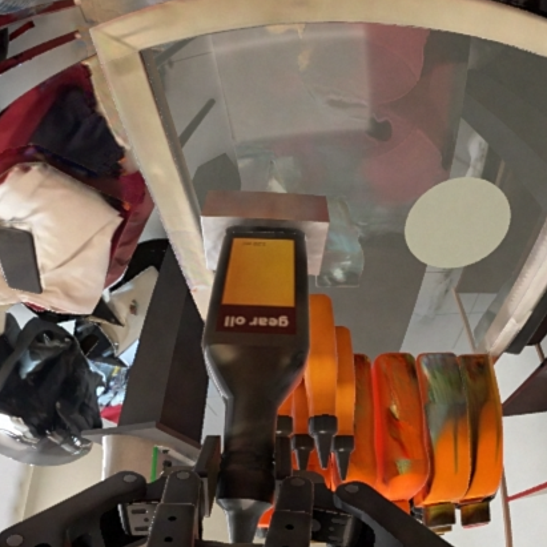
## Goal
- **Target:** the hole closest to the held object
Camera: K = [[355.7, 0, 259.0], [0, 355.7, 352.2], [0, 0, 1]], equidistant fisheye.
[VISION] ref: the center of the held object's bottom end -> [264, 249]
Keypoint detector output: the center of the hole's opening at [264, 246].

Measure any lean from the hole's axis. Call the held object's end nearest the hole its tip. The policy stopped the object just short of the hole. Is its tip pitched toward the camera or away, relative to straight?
Its tip is pitched away from the camera.
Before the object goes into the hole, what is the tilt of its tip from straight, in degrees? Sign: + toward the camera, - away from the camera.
-2°
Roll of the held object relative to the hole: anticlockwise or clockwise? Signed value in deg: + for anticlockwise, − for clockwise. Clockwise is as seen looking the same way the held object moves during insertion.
2
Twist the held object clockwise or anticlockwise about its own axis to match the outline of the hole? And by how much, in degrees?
Clockwise, 2°
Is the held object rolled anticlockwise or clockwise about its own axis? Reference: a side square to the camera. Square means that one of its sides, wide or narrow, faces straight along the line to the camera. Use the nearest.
Anticlockwise
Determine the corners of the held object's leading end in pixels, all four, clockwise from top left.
[223, 230], [305, 232], [301, 268], [227, 265]
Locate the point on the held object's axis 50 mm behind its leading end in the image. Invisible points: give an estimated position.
[260, 300]
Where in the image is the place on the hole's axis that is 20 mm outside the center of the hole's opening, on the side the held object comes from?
[263, 265]
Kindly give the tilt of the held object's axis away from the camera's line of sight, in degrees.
39°
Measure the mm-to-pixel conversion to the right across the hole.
1.4
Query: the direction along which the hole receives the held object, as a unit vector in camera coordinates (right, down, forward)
[0.05, -0.84, 0.53]
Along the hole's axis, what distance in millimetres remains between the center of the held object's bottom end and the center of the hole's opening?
3.5 mm
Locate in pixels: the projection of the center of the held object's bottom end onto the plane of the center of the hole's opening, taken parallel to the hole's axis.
[264, 246]
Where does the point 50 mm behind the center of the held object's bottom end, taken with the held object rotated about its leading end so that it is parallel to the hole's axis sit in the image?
[260, 302]
